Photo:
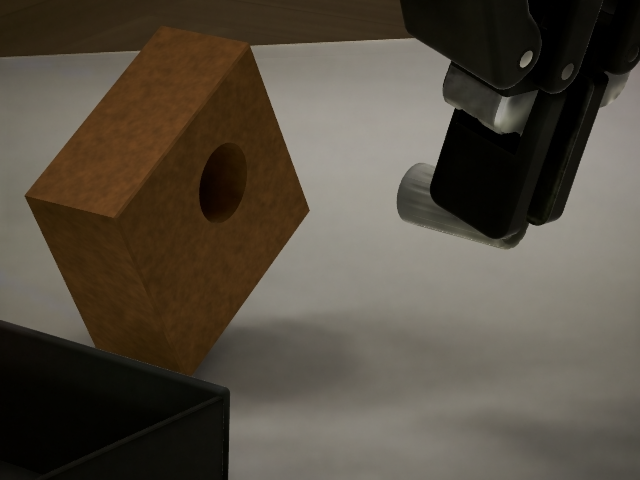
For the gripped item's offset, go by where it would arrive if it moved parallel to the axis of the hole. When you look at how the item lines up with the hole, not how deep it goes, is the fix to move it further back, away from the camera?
No
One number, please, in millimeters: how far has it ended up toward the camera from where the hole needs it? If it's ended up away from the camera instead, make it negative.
-9 mm
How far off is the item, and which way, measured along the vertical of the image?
8 mm toward the top
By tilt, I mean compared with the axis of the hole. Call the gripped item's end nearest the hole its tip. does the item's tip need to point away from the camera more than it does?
no
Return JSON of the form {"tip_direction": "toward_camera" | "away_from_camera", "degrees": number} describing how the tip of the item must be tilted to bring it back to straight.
{"tip_direction": "toward_camera", "degrees": 6}
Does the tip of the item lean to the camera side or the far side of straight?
It leans to the far side, by 6°.
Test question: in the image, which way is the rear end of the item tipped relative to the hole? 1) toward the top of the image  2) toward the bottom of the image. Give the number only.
2
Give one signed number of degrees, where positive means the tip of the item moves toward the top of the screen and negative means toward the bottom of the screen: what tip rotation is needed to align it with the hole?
-3
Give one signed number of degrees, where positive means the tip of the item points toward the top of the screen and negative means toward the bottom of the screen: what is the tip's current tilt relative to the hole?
3
